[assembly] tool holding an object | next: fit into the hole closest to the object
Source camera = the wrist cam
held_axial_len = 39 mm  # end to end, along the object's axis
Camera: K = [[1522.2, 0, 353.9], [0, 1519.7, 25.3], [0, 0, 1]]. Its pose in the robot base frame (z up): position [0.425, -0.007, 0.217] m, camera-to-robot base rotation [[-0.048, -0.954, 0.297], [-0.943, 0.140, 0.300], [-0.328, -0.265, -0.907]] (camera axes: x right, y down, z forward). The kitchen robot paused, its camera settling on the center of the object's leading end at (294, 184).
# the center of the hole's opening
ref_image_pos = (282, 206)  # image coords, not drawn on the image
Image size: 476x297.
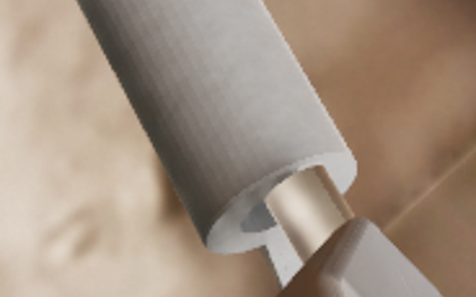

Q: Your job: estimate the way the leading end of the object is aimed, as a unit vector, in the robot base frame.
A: [0.88, 0.48, 0.07]
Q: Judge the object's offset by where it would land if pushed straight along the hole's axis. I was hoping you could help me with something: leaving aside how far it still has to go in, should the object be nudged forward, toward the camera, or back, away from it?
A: back
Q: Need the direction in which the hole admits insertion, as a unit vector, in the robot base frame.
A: [0.89, 0.46, 0.00]
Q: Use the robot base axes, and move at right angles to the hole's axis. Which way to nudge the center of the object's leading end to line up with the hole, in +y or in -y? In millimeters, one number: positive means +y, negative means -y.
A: 4.8
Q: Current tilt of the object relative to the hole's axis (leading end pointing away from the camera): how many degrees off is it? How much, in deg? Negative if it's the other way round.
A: -3.6
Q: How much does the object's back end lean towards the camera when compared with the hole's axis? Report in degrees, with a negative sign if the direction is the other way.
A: -3.6
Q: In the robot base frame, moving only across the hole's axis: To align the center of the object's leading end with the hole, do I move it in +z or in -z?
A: -z
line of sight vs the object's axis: 73.9°
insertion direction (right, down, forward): [-0.48, -0.78, 0.40]
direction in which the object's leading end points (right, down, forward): [-0.51, -0.79, 0.34]
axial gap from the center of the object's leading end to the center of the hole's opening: 2.8 mm
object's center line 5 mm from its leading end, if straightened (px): (315, 221)
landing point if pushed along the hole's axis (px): (283, 164)
